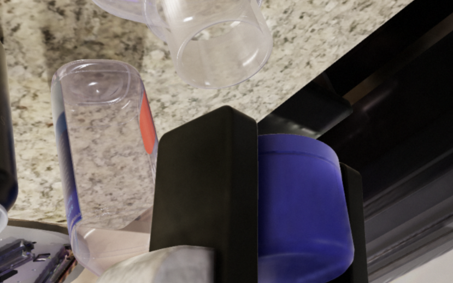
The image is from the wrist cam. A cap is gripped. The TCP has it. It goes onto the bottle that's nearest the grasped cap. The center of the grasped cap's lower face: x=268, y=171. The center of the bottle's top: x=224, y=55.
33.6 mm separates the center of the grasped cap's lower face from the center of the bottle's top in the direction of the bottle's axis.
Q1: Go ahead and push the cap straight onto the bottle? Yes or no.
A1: No. Swing the cap's back end 12° right and 2° farther from the camera, pivoting on its leading end. Shift the cap 1.6 mm closer to the camera. Then push it straight on.
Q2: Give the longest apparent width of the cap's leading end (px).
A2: 141 px
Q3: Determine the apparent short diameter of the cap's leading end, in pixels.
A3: 68 px
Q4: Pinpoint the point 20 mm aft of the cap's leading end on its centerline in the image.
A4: x=279, y=259
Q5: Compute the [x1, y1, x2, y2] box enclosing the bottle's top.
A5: [173, 15, 273, 89]
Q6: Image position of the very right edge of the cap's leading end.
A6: x=338, y=159
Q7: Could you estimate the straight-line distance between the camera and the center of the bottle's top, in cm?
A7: 12.6 cm
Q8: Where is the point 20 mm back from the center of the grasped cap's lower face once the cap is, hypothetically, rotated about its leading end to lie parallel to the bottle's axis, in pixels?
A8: x=300, y=255
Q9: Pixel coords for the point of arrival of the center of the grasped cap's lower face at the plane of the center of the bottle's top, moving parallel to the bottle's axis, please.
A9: x=226, y=59
